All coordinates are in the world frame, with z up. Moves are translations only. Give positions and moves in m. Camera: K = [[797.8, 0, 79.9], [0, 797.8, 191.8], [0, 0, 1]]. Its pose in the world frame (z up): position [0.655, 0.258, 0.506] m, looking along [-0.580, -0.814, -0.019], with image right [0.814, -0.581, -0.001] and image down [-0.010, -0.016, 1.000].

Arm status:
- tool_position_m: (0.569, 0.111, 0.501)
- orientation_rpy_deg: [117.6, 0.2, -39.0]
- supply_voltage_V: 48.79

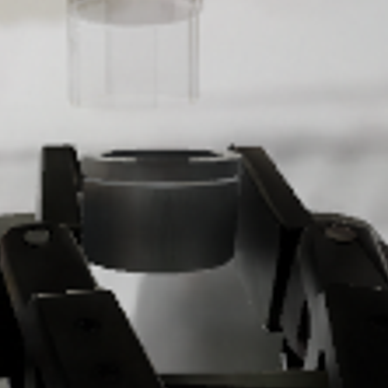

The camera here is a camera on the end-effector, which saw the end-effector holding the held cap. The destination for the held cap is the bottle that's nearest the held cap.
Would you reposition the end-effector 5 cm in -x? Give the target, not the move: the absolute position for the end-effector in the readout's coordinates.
(0.519, 0.111, 0.501)
